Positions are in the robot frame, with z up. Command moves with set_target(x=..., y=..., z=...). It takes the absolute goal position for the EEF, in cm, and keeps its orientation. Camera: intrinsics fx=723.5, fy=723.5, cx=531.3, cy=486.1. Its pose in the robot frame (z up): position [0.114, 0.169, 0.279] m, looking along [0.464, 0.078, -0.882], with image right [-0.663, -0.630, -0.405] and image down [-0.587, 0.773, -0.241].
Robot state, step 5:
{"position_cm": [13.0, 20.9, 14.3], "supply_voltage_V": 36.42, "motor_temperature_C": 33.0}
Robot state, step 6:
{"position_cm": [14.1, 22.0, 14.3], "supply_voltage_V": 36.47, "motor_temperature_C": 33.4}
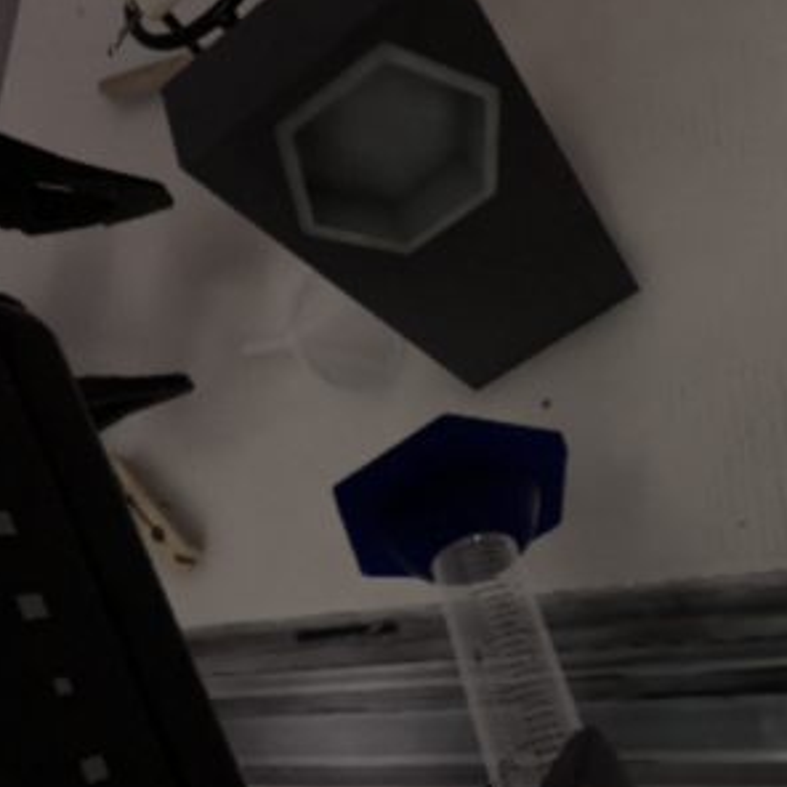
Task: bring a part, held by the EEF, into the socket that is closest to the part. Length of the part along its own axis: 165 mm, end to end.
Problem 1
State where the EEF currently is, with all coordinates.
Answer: [14.1, 22.0, 14.3]
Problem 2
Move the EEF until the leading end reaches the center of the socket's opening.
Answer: set_target(x=23.5, y=16.1, z=13.6)
